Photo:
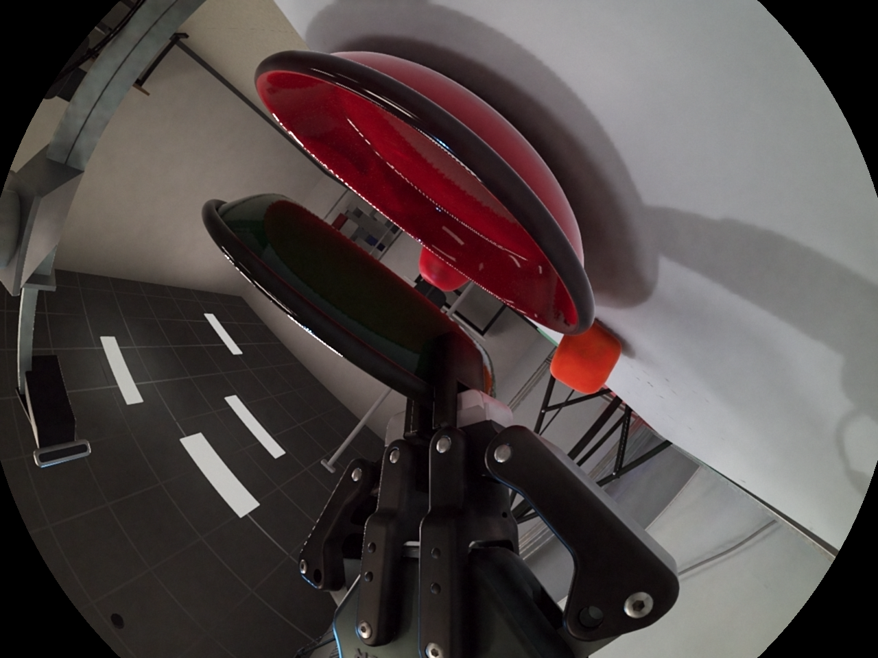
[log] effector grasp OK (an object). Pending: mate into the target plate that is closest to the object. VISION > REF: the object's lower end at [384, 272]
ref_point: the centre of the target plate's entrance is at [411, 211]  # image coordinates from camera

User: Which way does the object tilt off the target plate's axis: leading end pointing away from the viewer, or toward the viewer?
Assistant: away

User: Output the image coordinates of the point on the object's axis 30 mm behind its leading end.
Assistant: [356, 309]

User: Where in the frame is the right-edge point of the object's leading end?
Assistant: [479, 346]

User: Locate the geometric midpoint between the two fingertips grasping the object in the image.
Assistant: [445, 349]

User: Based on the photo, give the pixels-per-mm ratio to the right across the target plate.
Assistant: 1.6

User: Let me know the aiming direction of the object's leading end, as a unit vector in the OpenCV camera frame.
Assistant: [0.61, -0.79, -0.01]

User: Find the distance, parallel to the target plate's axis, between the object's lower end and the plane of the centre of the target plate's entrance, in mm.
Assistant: 40.4 mm

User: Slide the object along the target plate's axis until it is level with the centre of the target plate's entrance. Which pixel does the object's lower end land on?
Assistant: [424, 223]

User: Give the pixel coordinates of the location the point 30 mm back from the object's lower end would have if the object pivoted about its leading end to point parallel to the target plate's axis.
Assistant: [357, 309]

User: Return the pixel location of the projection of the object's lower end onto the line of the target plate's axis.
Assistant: [370, 262]
